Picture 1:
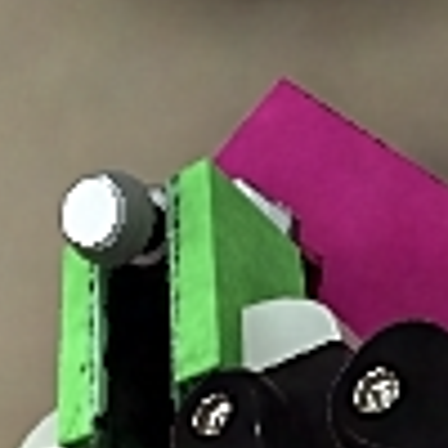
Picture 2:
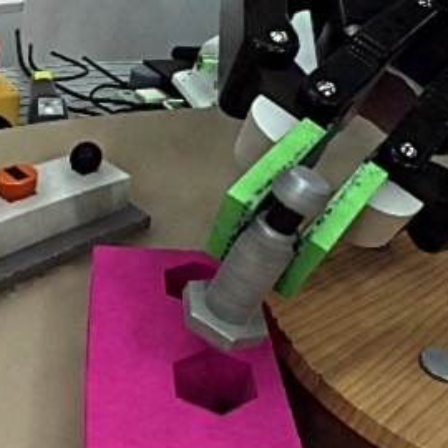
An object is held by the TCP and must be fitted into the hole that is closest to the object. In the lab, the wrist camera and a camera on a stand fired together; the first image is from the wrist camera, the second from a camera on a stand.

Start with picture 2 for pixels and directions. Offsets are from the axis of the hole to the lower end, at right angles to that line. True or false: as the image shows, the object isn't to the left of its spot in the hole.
False

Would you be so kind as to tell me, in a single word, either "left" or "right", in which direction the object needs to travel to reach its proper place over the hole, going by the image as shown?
right

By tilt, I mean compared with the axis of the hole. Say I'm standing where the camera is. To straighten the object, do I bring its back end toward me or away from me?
Toward

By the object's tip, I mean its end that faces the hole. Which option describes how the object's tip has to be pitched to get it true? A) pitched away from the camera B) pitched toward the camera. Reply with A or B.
A

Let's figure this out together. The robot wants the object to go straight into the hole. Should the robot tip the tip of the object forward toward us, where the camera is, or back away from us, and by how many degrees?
Back away from us, 2 degrees.

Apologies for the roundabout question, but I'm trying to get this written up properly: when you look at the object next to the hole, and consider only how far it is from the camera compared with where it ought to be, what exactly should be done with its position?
Move it closer to the camera

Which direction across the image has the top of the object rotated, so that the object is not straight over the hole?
Right

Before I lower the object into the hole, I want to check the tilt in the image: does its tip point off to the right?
No

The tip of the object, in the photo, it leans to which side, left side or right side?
left
